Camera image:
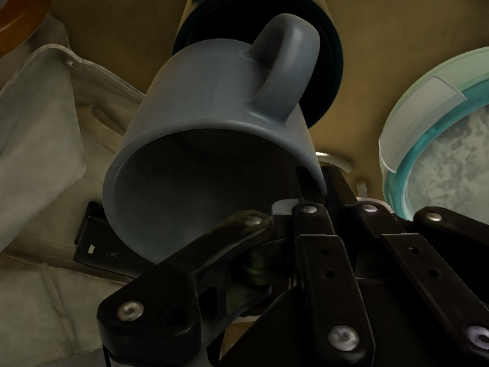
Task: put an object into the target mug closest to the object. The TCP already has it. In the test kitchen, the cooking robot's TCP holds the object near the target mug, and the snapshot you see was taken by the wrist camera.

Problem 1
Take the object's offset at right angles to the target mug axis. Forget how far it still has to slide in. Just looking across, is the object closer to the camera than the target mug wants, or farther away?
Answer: farther away

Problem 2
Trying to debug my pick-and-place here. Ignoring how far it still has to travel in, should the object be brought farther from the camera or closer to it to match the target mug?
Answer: Closer

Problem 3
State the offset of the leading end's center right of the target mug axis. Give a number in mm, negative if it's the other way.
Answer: -17.8

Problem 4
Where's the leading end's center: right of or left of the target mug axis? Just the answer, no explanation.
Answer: Left

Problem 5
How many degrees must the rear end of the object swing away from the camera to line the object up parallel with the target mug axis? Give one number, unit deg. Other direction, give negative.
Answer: -1

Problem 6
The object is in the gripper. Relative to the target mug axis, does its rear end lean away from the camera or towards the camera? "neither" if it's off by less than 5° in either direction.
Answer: neither

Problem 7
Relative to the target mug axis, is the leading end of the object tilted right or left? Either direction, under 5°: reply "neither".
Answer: neither

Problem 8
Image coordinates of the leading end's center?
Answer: [223, 104]

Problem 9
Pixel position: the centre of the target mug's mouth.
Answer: [256, 78]

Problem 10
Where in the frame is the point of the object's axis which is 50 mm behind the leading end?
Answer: [220, 161]

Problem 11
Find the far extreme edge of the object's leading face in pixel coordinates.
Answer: [223, 157]

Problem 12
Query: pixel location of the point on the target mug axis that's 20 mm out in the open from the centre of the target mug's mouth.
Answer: [257, 96]

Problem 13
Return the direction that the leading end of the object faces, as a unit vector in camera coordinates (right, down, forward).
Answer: [-0.01, -0.68, 0.74]

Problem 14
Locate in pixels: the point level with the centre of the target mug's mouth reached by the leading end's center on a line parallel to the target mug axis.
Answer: [224, 97]

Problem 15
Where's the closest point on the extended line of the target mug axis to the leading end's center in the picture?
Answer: [256, 84]
